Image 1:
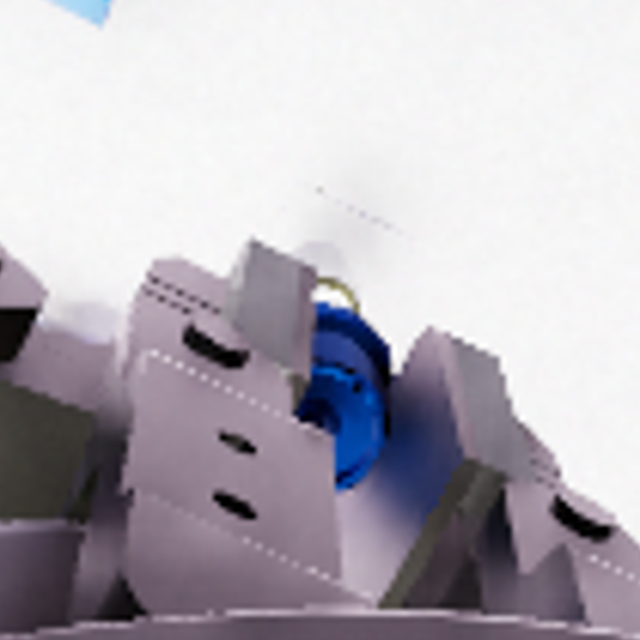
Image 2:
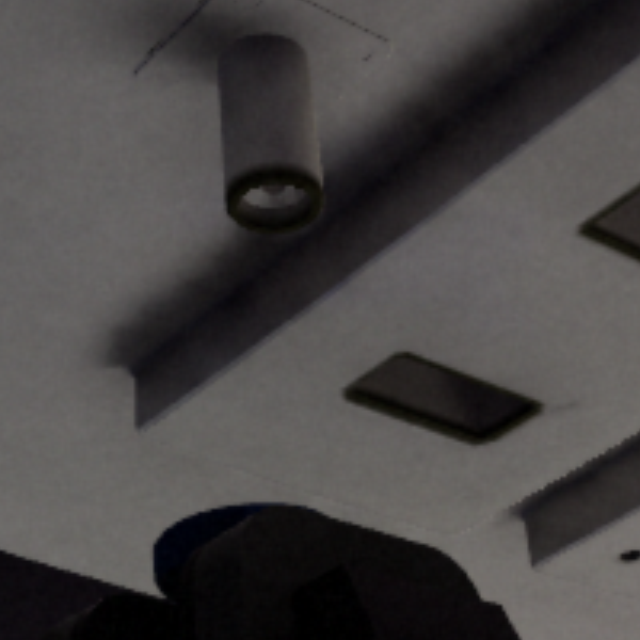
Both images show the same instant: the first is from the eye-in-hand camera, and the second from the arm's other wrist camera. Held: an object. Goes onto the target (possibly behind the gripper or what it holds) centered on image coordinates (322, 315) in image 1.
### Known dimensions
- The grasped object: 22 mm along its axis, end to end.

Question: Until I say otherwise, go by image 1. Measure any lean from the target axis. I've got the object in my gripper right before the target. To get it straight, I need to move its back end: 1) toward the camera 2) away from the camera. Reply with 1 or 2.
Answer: 1
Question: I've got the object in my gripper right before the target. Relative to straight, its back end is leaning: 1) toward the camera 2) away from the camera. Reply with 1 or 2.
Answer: 2
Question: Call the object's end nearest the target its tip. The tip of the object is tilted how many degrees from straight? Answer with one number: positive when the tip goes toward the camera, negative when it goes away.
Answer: +3.2°
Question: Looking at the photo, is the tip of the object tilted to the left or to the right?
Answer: To the right.
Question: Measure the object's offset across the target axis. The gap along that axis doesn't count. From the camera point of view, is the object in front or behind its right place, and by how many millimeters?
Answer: In front, 3.6 mm
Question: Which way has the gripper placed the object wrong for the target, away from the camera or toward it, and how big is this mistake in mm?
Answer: Toward the camera, 3.6 mm.
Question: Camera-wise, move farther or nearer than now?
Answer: Farther
